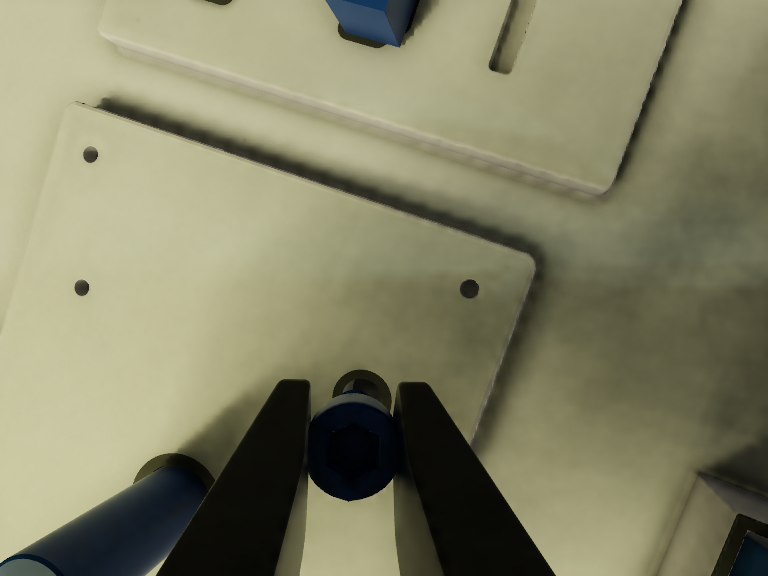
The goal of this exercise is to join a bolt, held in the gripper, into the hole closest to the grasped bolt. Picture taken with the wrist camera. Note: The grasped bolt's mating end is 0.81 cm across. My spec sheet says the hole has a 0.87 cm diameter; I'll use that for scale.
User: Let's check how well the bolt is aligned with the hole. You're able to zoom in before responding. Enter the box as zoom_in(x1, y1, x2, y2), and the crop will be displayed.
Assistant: zoom_in(200, 300, 420, 520)
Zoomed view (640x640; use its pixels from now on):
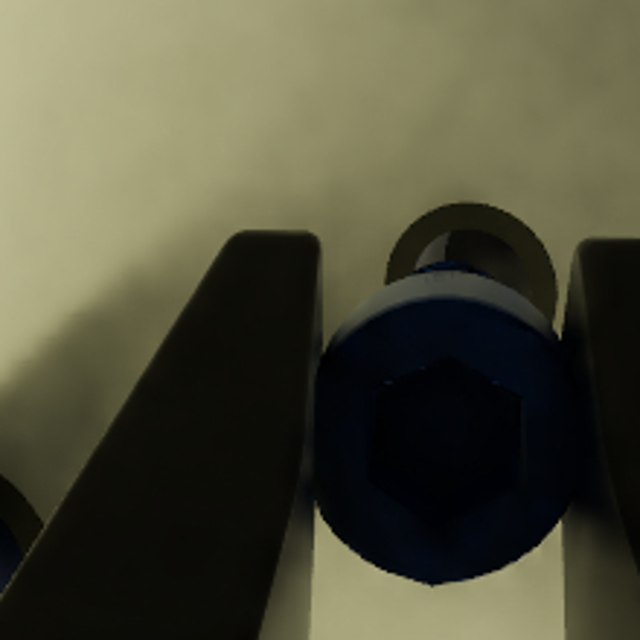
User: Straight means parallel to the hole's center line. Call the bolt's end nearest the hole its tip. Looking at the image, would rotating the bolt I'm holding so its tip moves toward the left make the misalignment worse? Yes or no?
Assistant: Yes
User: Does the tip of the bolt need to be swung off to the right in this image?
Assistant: Yes.
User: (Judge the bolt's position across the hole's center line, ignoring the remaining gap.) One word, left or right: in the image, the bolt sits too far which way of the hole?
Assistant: right
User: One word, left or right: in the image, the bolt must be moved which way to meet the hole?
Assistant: left
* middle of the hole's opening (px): (470, 290)
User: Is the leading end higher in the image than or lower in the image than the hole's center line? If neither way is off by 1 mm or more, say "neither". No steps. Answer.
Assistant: higher
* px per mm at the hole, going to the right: 13.7
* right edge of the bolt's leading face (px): (515, 326)
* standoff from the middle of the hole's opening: 16 mm
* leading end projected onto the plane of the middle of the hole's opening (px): (502, 271)
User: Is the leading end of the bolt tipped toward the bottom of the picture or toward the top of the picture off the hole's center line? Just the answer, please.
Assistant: down
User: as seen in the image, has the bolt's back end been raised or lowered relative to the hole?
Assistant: it's been raised.
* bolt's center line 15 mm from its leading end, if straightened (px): (378, 396)
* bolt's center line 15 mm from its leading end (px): (446, 377)
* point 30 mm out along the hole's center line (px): (339, 417)
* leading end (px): (448, 325)
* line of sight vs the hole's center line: 18 deg
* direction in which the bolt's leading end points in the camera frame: [-0.05, 0.04, 1.00]
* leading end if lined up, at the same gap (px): (411, 348)
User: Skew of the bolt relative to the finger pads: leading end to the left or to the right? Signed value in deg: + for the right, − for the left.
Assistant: 3
